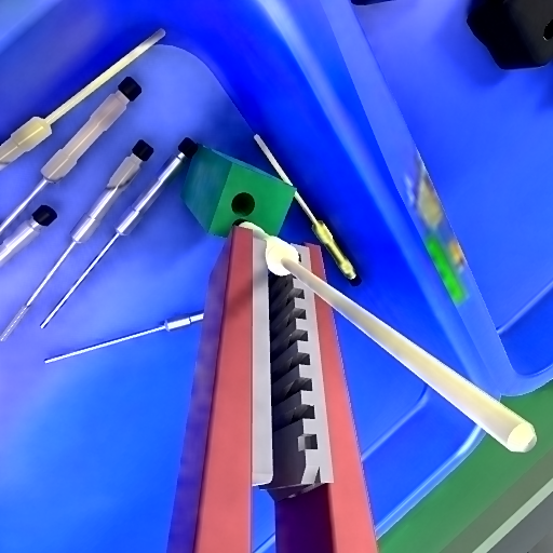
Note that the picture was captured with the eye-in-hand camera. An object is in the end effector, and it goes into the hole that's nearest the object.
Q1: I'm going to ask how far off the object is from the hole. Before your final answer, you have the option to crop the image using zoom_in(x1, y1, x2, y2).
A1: zoom_in(170, 180, 280, 290)
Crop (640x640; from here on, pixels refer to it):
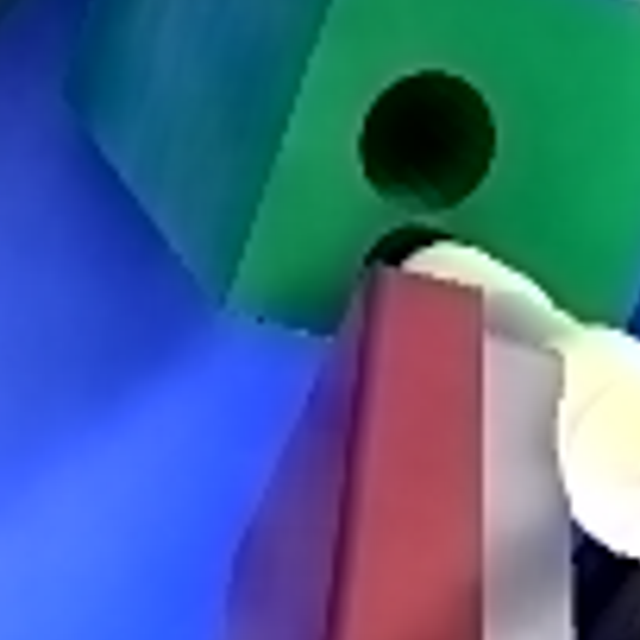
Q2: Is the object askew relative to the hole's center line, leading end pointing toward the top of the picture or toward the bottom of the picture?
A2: down
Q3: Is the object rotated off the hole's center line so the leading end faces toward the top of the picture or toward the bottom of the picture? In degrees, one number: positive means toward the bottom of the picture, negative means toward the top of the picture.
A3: 11
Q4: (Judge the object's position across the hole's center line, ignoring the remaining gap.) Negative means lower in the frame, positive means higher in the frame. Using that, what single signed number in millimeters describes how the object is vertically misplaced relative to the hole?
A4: -6.6 mm
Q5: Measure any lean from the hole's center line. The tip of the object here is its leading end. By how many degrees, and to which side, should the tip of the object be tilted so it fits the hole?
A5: 7° to the left
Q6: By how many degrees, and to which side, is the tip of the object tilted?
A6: 7° to the right
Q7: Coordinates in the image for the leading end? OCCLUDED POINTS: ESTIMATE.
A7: (415, 282)
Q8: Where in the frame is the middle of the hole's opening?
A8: (428, 143)
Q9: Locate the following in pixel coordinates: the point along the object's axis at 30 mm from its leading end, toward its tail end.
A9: (566, 396)
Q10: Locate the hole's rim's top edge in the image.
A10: (425, 71)
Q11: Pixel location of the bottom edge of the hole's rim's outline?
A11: (431, 213)
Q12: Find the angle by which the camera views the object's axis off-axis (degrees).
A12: 13°
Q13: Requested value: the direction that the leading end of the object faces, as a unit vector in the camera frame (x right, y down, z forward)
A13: [-0.28, -0.26, 0.92]
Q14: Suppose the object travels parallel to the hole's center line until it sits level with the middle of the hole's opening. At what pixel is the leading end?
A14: (408, 275)
